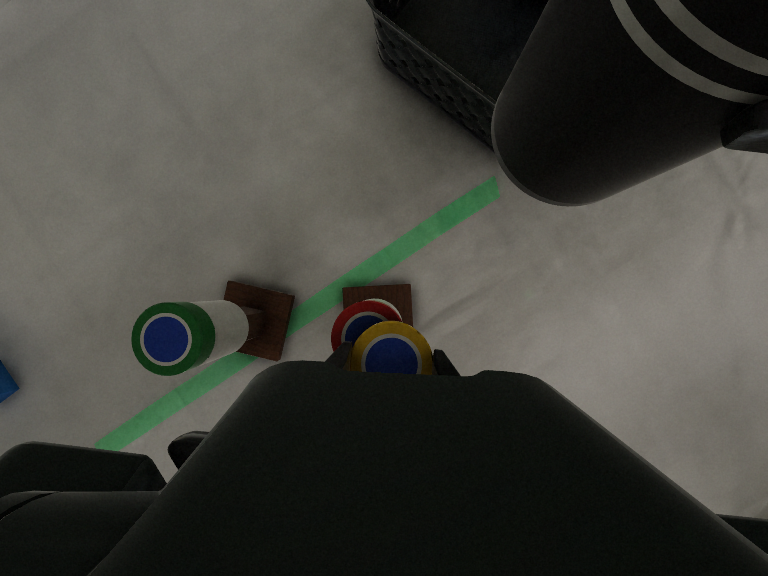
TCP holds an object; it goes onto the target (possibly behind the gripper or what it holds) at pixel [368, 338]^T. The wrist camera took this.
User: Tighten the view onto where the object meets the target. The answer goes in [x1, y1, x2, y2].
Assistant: [300, 240, 510, 450]
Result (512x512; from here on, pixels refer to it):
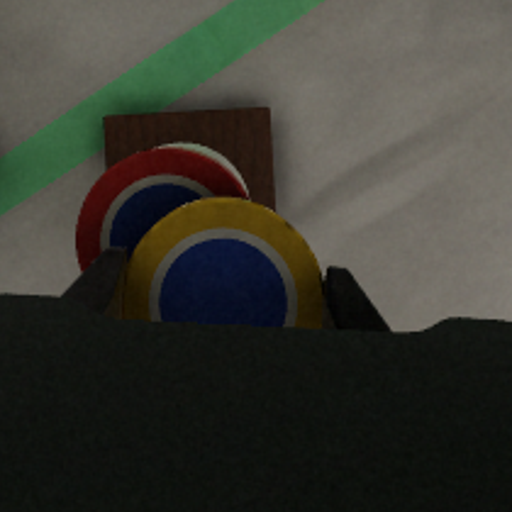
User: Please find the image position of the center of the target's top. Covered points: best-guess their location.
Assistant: [166, 240]
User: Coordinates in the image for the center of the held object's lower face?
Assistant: [222, 291]
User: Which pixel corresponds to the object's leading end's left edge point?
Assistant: [128, 291]
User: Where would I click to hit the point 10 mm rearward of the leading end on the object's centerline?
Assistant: [222, 300]
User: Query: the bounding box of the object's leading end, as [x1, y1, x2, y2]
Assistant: [128, 197, 317, 388]
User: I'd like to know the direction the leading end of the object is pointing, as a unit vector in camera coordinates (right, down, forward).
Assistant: [0.02, 0.07, 1.00]
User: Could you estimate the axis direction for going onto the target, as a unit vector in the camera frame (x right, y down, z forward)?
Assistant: [0.03, 0.01, 1.00]
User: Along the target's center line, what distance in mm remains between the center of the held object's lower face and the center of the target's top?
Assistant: Hard to tell when looking along the axis: about 0 to 16 mm. A side view would help.
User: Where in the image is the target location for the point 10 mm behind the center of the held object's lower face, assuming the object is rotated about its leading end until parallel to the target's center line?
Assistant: [222, 303]
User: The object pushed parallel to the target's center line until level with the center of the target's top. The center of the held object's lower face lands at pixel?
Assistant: [223, 287]
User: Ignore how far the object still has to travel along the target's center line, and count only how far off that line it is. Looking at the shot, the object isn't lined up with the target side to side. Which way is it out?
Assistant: Right
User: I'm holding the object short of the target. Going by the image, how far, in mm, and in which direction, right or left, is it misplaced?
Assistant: 12 mm, right
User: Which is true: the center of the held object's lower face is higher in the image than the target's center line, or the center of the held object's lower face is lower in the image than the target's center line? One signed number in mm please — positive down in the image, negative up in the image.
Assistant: +10
